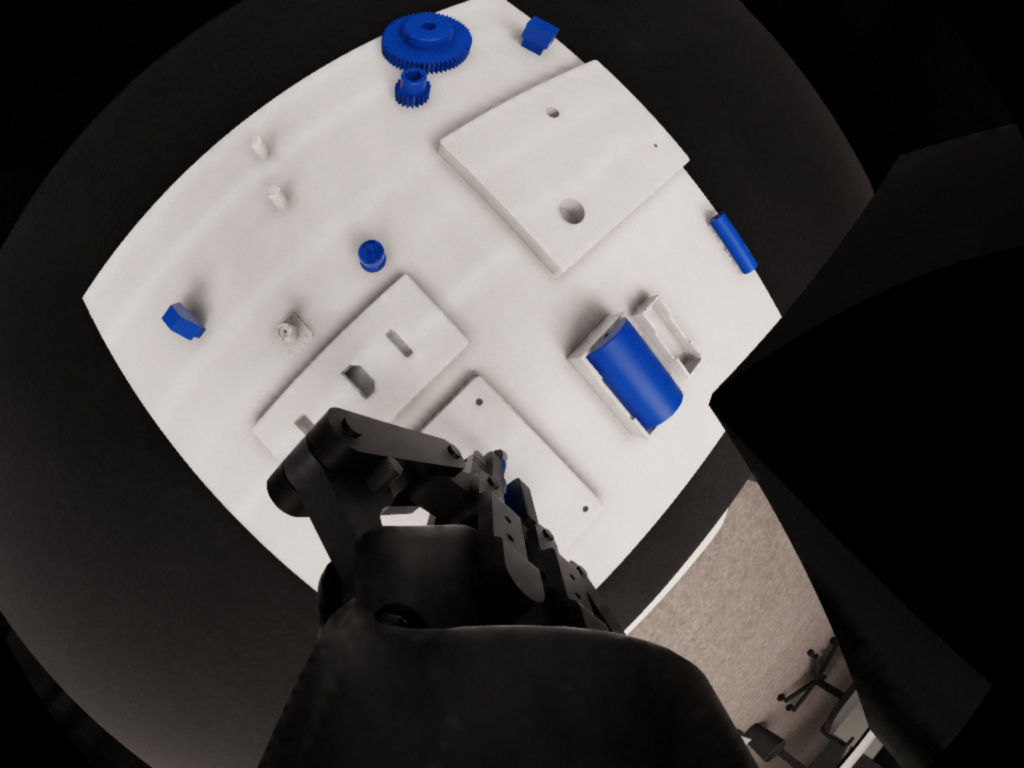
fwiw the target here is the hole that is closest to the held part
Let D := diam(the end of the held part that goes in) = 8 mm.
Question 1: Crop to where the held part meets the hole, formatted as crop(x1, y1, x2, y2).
crop(450, 400, 550, 500)
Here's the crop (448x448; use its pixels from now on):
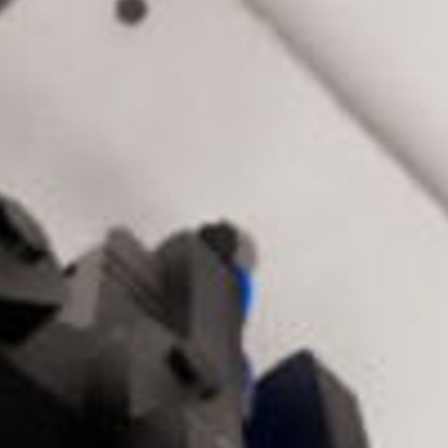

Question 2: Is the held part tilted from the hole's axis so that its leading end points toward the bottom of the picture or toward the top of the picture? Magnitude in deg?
Unclear from this view: probably between 46° up and 5° down. A closer look or another angle would help.

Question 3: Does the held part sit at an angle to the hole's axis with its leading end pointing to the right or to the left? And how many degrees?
Hard to tell from this view: somewhere between 3° left and 47° right. A closer look or another angle would help.
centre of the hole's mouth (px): (221, 257)
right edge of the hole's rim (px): (257, 255)
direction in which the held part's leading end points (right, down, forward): [0.08, -0.26, 0.96]
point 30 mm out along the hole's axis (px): (289, 314)
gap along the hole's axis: 14.4 mm
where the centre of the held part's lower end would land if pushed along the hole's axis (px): (187, 262)
